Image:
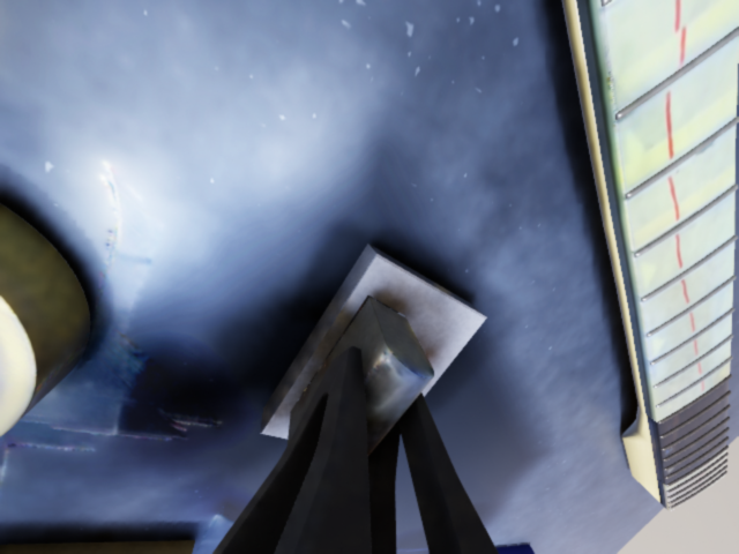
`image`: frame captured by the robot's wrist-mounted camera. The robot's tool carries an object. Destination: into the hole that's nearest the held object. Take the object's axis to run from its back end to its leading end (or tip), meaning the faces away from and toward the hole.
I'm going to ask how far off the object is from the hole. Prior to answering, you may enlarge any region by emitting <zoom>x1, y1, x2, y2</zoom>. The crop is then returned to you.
<zoom>230, 230, 450, 450</zoom>
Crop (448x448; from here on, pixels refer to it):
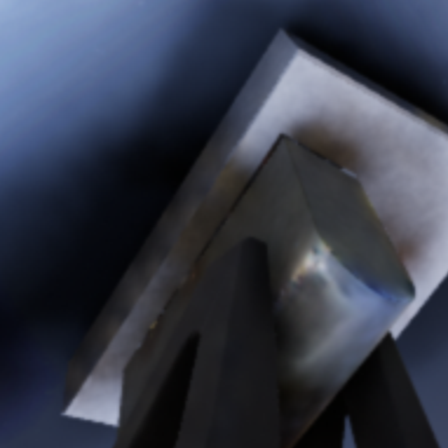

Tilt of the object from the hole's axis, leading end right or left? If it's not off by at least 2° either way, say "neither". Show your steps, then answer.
Leading end at (239,278)
10 mm back along its center line: (244,315)
If it were straight, that would be at (248,314)
The difference has a component of 4.0 px left
At about 5.4 px/mm, that's 4.0 / 5.4 = 0.7 mm
Its back end leans asin(0.7 / 10) = 4° that way, so its leading end points right
Final answer: Right

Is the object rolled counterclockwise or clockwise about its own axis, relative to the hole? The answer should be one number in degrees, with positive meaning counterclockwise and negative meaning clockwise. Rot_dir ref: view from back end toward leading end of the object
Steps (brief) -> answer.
Across its leading end, its midline runs from (196,261) to (279,293)
Matched to the hole, that would run from (196,261) to (279,294)
So it's rolled about 0°
Final answer: 0

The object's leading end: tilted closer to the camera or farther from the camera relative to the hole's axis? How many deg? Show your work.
If it were straight, the object would be seen about 42° from end-on
It's seen about 42° from end-on
Its back end leans 42 - 42 = 0°
Final answer: 0°

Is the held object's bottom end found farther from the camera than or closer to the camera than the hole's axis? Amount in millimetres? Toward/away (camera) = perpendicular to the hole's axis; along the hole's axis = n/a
Closer, 2.4 mm
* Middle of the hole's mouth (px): (239,276)
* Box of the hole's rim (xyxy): [119, 132, 363, 395]
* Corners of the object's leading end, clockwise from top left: (282,137), (366,179), (204,393), (122,369)
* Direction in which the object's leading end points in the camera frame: [-0.17, -0.41, 0.90]
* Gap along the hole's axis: 3.2 mm
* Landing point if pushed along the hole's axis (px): (237,267)
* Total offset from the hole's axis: 2.4 mm
